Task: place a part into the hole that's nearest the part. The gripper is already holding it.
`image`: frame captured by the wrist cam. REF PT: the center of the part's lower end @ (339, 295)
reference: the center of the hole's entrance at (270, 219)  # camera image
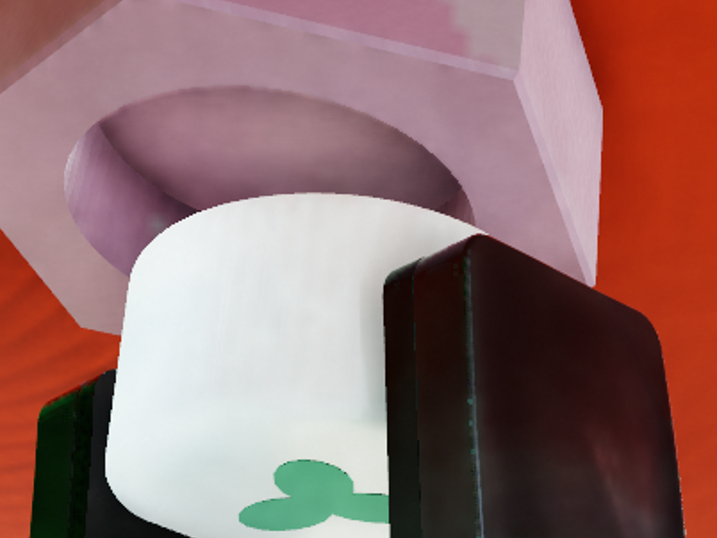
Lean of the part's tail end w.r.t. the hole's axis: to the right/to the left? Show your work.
Leading end at (339, 295)
10 mm back along its center line: (329, 420)
If it were straight, that would be at (321, 414)
The difference has a component of 8.7 px to the right
At about 14.2 px/mm, that's 8.7 / 14.2 = 0.6 mm
Its tail end leans asin(0.6 / 10) = 3° that way, so its leading end points to the left
So: right
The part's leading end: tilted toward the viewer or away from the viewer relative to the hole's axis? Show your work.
If it were straight, the part would be seen about 58° from end-on
It's seen about 62° from end-on
Its tail end leans 62 - 58 = 4° away from the viewer, so its leading end points toward the viewer
So: toward
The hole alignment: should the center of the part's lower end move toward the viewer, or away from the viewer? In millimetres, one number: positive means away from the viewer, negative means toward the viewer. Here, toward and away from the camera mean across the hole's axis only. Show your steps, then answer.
Leading end at (339, 295), hole at (270, 219)
Gap along the axis ≈ 8.0 mm
Pushed straight in, it lands at (351, 208)
Its miss has a component of 24.2 px toward the viewer
Scale that way ≈ 7.42 px/mm
Offset = 24.2 / 7.42 = 3.3 mm
So: 3.3
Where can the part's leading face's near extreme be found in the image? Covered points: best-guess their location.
(362, 188)
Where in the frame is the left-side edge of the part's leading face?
(131, 274)
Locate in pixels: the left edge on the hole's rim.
(63, 186)
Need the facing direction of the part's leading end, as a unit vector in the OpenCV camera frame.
[0.05, -0.86, 0.50]
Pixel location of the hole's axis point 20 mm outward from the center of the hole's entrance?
(229, 448)
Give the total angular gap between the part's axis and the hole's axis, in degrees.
5°
